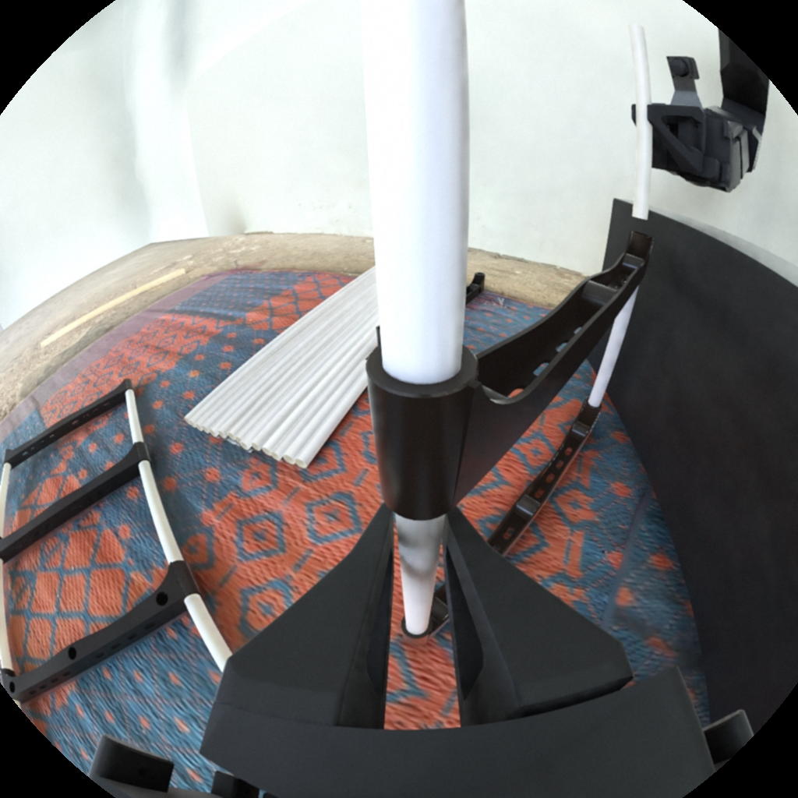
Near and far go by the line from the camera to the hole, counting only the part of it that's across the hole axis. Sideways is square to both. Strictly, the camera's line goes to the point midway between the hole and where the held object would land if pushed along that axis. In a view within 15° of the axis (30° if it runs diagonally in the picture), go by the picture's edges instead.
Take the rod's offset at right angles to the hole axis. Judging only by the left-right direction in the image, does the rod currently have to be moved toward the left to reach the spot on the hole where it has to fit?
No
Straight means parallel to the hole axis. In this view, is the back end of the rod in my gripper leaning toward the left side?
Yes
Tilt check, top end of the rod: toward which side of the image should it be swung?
Right
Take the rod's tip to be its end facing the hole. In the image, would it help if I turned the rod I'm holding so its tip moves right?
No
